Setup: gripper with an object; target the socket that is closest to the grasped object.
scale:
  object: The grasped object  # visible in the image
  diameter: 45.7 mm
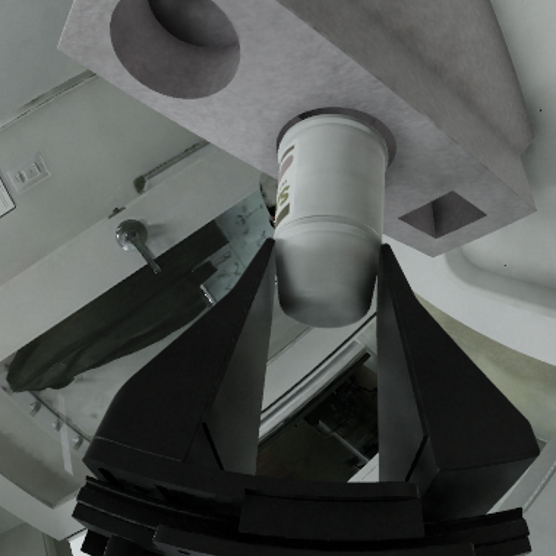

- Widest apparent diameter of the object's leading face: 109 px
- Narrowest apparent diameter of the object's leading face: 79 px
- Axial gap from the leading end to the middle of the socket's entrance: 3 mm
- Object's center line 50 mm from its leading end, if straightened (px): x=328, y=268
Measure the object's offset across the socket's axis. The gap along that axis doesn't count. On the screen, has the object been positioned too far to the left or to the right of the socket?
It has been positioned too far to the left.
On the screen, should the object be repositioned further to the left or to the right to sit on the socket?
It should be repositioned further to the right.
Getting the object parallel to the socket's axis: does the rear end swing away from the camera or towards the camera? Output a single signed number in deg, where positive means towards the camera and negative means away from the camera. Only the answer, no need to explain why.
-7
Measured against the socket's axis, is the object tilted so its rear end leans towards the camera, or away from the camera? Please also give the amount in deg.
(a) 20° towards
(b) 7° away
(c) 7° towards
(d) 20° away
c
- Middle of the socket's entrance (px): x=336, y=150
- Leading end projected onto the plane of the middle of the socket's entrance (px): x=333, y=150
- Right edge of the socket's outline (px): x=395, y=153
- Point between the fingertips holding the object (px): x=330, y=256
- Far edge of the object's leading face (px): x=331, y=193
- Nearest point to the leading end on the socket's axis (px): x=335, y=156
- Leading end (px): x=333, y=156
